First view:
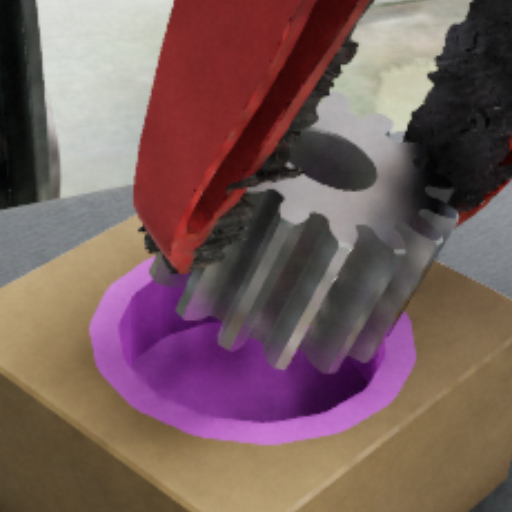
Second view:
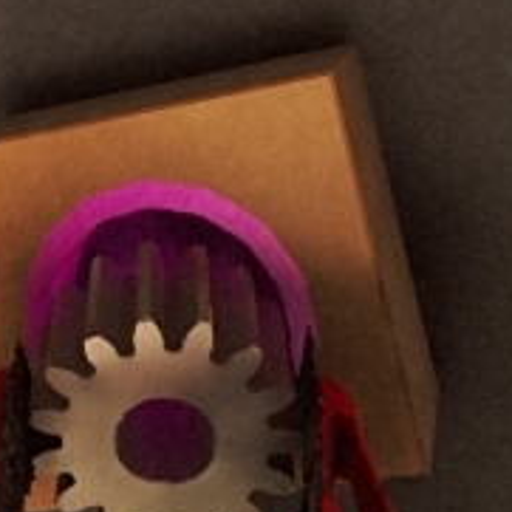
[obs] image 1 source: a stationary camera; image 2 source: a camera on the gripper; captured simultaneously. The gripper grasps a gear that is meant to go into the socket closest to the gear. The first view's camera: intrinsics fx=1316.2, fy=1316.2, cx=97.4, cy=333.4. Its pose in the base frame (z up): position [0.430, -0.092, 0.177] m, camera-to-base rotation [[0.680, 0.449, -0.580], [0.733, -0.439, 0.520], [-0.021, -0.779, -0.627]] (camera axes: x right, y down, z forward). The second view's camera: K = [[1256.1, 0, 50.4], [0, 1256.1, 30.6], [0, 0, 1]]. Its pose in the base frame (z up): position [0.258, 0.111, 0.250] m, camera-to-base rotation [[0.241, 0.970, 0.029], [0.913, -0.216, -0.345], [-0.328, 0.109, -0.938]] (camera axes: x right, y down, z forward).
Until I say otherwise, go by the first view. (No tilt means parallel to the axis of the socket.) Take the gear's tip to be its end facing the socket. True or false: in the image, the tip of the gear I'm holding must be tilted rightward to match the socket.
True
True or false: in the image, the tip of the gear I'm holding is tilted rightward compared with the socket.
False
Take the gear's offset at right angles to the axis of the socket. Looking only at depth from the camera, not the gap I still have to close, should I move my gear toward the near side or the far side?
Toward the near side.
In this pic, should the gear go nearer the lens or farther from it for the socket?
Nearer
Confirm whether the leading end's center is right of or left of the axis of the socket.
right
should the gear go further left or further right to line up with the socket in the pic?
further left
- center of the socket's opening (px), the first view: [251, 332]
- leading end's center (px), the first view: [267, 280]
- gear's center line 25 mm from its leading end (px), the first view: [329, 157]
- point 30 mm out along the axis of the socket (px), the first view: [261, 178]
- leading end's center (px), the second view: [164, 351]
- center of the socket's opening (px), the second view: [165, 329]
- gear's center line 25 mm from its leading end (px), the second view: [165, 442]
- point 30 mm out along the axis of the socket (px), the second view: [118, 392]
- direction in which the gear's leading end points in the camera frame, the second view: [0.08, -0.30, 0.95]
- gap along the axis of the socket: 10.0 mm
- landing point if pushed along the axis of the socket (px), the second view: [178, 332]
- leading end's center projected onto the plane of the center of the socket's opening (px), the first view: [263, 329]
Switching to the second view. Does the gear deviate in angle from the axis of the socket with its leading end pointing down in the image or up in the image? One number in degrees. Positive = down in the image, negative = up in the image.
-11
